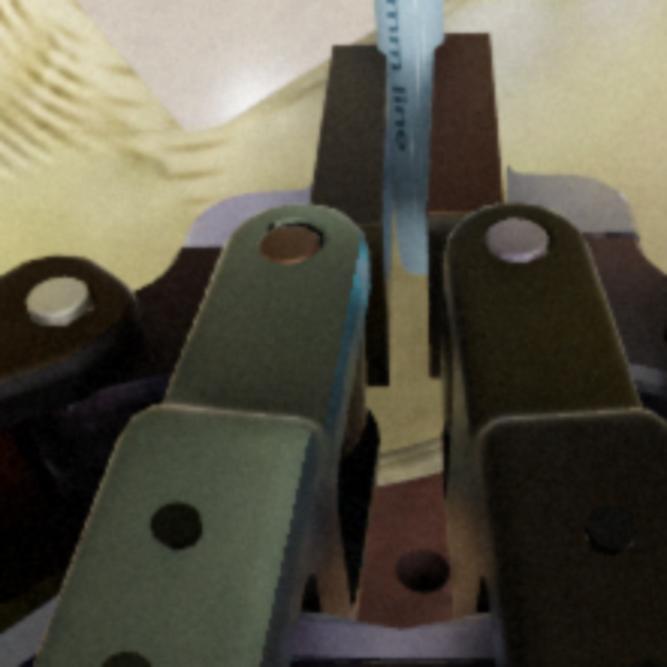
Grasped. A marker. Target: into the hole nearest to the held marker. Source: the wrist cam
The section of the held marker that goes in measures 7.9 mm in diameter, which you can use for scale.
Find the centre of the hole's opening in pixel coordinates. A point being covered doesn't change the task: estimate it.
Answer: (423, 571)

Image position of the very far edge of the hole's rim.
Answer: (425, 549)

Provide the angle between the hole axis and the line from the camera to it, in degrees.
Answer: 34.1 degrees

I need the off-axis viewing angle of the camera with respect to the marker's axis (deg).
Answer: 57.6 degrees

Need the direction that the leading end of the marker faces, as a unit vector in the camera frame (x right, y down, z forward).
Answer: [0.07, 0.90, 0.44]

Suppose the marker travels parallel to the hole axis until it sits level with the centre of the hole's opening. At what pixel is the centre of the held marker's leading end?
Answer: (397, 566)

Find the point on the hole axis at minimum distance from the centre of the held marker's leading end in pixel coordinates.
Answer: (456, 272)

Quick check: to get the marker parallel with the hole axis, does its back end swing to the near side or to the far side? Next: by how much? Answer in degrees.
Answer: Near side, 3.6 degrees

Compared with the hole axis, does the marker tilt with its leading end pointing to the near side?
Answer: Yes

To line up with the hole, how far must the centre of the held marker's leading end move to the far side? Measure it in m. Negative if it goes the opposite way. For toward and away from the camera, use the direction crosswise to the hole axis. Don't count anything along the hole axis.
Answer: -0.0004

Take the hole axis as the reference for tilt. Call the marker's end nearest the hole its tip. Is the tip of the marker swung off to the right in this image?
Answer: Yes.

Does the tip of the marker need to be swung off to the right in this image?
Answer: No.

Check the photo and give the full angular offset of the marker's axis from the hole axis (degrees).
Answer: 6.1 degrees

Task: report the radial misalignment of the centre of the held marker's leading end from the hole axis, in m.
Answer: 0.0049 m
